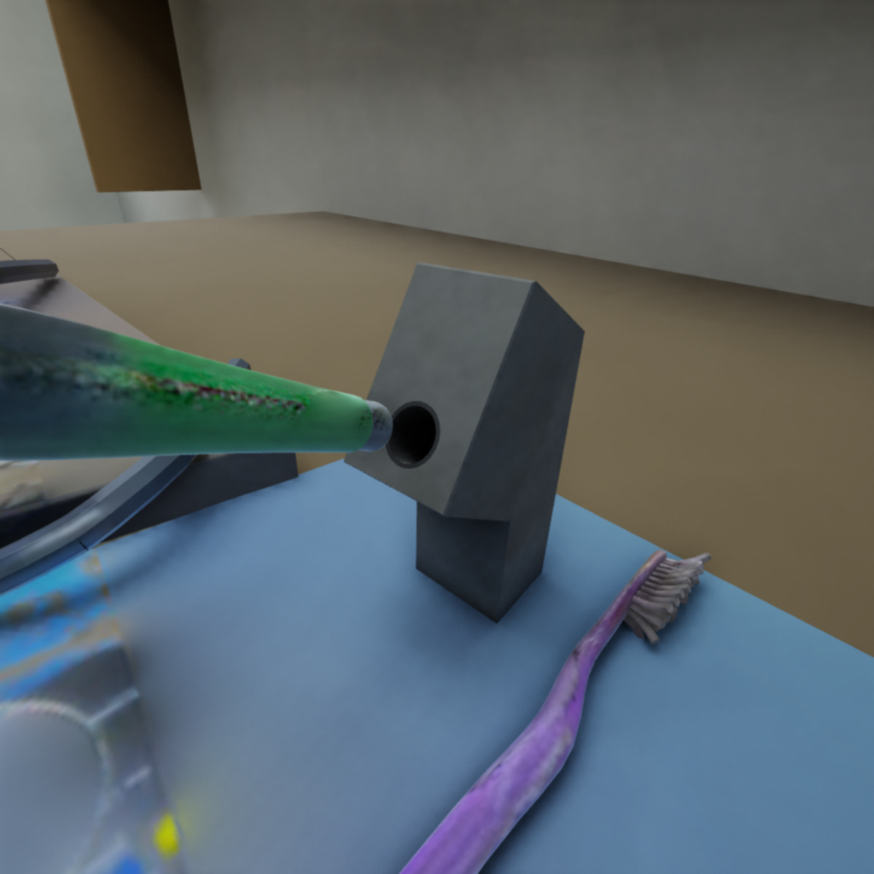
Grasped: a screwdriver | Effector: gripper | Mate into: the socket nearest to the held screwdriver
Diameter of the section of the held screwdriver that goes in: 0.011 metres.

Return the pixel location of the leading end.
[376, 426]
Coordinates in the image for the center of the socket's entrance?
[411, 434]
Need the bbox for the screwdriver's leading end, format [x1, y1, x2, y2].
[357, 402, 396, 451]
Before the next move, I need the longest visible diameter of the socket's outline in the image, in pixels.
59 px
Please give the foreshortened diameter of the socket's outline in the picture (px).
46 px
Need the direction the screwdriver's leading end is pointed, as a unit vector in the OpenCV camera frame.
[0.50, 0.05, 0.86]
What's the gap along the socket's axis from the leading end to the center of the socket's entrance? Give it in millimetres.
11 mm
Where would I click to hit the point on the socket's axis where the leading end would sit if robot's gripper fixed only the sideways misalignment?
[376, 424]
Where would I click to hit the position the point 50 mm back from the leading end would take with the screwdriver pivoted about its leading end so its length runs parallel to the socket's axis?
[91, 346]
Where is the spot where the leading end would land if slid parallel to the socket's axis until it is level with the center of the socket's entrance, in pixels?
[411, 436]
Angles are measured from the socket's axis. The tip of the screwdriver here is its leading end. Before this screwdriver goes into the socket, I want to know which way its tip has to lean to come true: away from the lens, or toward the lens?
Toward the lens
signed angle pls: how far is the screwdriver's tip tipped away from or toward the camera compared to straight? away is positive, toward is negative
+6°
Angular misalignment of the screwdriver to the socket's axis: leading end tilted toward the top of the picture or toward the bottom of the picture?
Up
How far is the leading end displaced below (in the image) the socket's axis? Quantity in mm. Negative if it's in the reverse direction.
0
